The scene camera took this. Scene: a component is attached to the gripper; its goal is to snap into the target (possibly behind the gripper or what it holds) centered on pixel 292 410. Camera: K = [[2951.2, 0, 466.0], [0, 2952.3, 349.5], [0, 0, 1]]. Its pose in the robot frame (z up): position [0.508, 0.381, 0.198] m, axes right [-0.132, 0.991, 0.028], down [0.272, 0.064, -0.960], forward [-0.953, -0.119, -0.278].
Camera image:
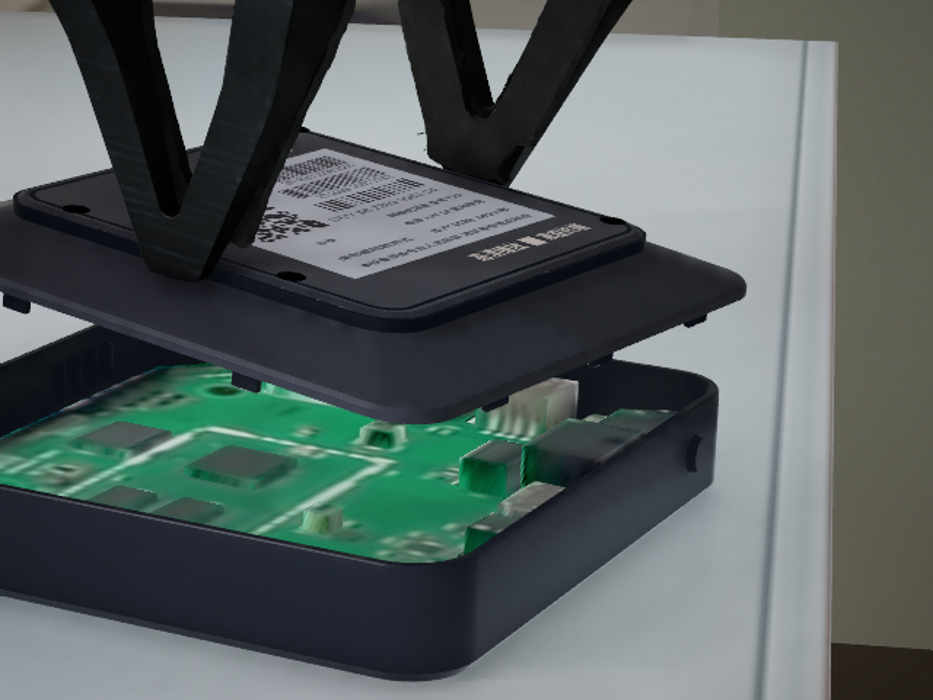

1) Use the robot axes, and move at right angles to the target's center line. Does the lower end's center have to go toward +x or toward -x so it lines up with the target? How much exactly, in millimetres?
+x, 21.9 mm
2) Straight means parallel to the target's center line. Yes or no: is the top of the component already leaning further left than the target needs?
no
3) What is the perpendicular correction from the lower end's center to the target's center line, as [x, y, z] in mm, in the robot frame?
[21.9, -1.9, 0.0]
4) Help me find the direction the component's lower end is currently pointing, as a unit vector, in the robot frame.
[-0.03, -0.09, -1.00]
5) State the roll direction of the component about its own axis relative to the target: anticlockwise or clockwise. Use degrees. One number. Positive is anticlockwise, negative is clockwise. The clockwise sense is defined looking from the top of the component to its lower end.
-6.8
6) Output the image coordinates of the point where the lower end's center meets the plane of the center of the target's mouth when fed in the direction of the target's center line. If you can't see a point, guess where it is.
(328, 373)
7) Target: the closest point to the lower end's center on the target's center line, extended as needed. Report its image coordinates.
(293, 316)
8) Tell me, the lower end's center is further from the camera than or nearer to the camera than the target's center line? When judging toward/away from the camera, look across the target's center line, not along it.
further
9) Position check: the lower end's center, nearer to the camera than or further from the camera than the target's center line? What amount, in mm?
further, 21.2 mm
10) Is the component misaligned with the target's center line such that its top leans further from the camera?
no
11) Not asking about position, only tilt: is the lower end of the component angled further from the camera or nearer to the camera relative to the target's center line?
further
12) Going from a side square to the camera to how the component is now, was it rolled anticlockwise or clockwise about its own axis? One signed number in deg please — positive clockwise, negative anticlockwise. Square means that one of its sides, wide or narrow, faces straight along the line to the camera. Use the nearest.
+33.9
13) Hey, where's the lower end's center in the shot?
(329, 283)
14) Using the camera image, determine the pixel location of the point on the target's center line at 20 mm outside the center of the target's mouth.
(294, 290)
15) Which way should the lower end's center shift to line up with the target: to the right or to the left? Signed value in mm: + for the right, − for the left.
-5.8
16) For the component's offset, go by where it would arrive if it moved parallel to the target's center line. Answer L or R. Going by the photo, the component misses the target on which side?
R
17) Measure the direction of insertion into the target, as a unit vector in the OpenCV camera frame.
[-0.03, 0.96, 0.28]
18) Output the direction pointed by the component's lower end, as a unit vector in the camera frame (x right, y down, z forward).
[-0.12, 0.94, 0.32]
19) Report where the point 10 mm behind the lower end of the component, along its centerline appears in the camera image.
(335, 225)
